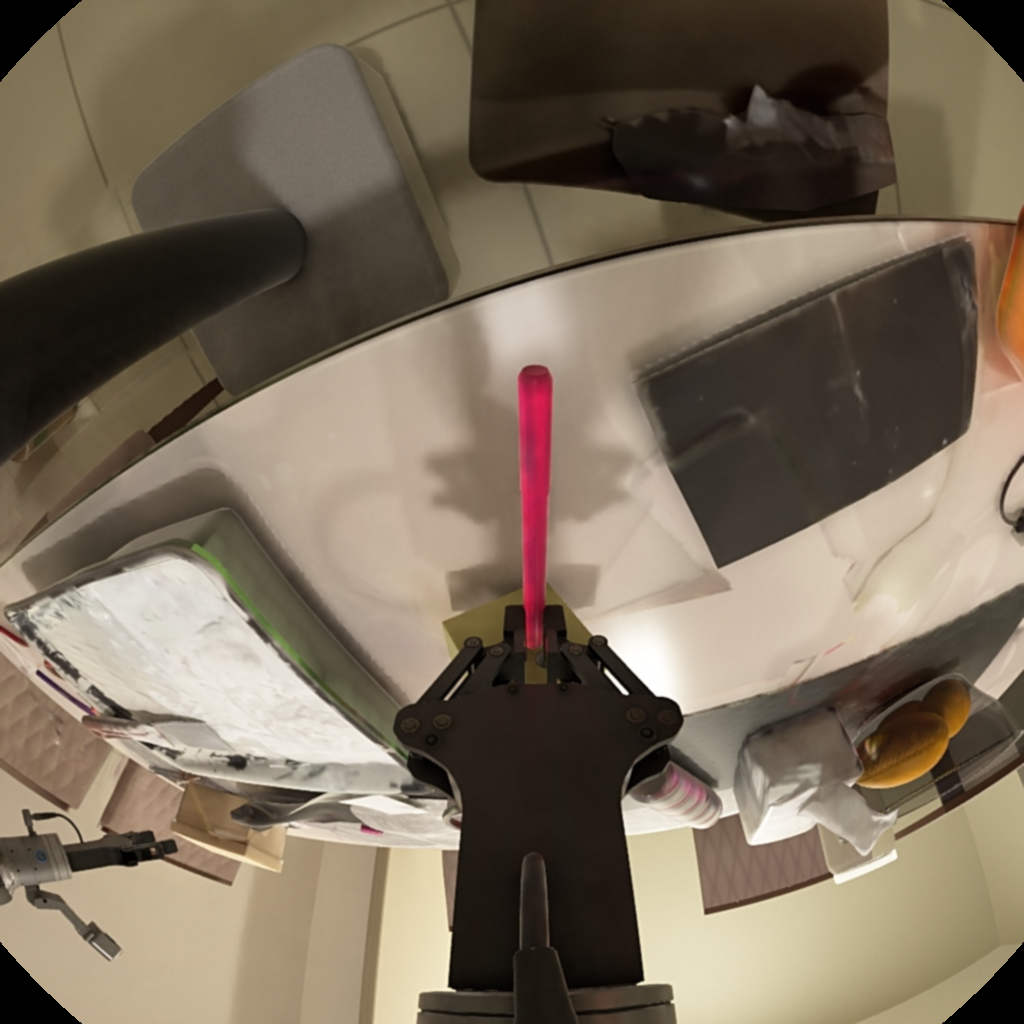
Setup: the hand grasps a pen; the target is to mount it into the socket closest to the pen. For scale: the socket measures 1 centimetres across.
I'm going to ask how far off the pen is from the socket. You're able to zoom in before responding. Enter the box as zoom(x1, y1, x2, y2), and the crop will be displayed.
zoom(480, 590, 580, 690)
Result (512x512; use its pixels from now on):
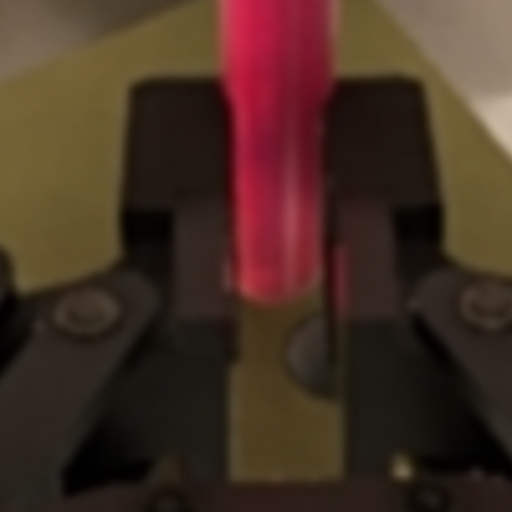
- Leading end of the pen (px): (275, 273)
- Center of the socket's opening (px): (342, 354)
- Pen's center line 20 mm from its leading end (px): (277, 147)
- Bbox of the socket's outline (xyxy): [289, 310, 396, 398]

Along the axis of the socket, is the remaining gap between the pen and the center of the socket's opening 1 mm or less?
No
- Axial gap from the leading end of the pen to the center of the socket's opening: 8 mm
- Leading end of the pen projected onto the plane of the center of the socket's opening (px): (274, 324)

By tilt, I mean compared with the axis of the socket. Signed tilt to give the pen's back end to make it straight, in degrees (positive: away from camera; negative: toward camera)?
+3.8°

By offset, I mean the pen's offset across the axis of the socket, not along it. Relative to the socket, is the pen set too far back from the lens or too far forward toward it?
Too far back from the lens, 3 mm.

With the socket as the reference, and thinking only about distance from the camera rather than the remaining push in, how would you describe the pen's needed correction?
Closer to the camera

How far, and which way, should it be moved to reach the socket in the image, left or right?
6 mm right
